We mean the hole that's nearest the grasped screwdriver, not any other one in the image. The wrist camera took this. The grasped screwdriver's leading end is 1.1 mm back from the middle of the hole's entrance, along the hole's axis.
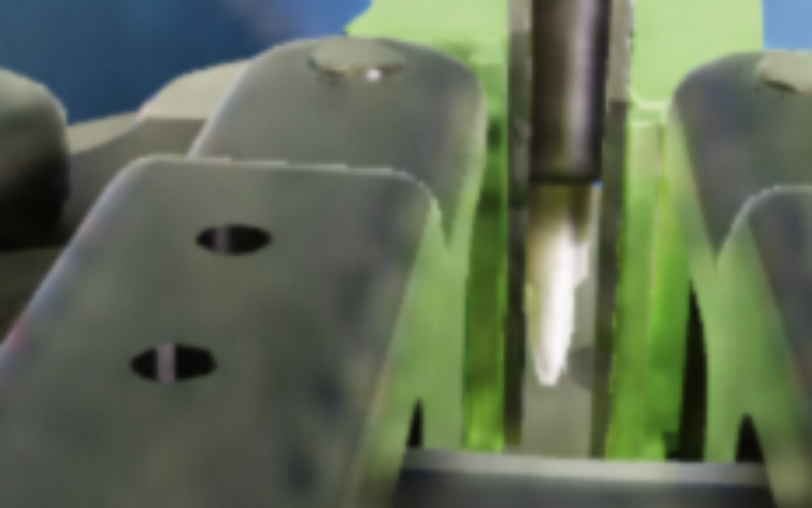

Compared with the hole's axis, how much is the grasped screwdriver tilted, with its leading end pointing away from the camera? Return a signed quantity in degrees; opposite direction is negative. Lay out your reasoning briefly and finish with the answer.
If it were straight, the grasped screwdriver would be seen about 65° from end-on
It's seen about 72° from end-on
Its tail end leans 72 - 65 = 7° away from the camera, so its leading end points towards the camera
=> -7

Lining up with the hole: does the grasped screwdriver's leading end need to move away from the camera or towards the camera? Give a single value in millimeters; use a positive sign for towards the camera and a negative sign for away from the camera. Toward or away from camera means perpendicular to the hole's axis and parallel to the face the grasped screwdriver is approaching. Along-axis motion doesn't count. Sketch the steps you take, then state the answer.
Leading end at (547, 382), hole at (631, 369)
Gap along the axis ≈ 1.1 mm
Pushed straight in, it lands at (546, 397)
Its miss has a component of 32.8 px towards the camera
Scale that way ≈ 6.34 px/mm
Offset = 32.8 / 6.34 = 5.2 mm
=> -5.2
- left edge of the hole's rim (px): (562, 365)
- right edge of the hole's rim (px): (700, 374)
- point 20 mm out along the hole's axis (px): (650, 89)
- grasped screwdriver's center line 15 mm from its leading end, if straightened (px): (559, 167)
